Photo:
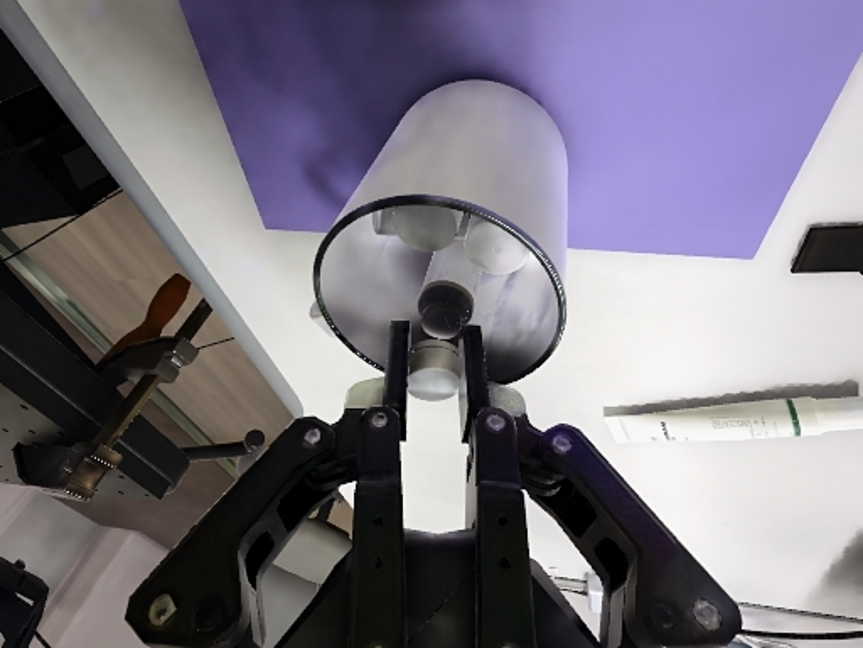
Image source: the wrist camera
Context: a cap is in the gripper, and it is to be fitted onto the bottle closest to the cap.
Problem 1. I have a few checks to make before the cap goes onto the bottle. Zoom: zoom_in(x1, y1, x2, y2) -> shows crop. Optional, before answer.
zoom_in(320, 260, 490, 430)
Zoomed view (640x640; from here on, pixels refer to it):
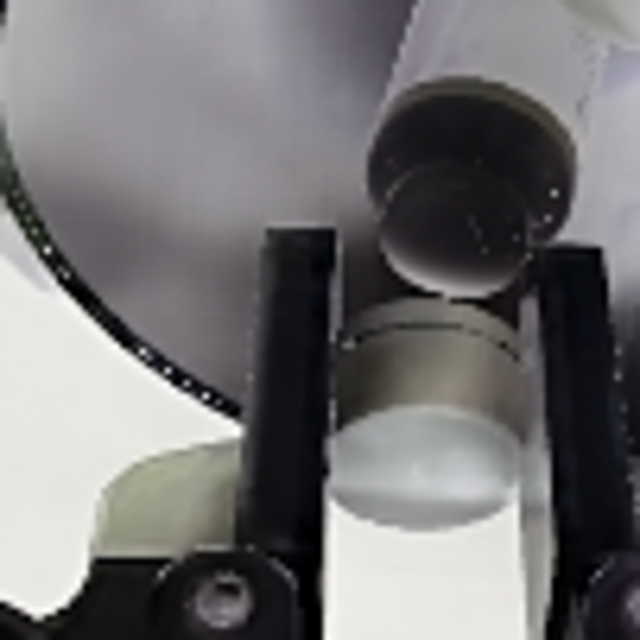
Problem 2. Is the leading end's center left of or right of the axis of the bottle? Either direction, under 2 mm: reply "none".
none
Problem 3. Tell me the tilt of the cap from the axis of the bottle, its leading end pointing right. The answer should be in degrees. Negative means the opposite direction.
-12
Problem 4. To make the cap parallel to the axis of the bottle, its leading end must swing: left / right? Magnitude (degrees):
Right, 12°
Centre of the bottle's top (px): (451, 245)
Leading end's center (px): (423, 365)
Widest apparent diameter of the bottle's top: 147 px
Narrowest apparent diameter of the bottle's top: 102 px
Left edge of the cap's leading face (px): (319, 354)
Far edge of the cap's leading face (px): (406, 428)
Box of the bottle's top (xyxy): [378, 190, 524, 297]
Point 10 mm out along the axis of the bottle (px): (432, 312)
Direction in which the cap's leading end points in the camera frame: [0.00, -0.73, 0.69]
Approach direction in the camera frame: [0.21, -0.70, 0.69]
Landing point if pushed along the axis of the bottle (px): (453, 255)
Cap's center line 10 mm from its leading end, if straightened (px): (402, 441)
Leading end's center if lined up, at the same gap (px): (420, 355)
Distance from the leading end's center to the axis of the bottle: 1.6 mm
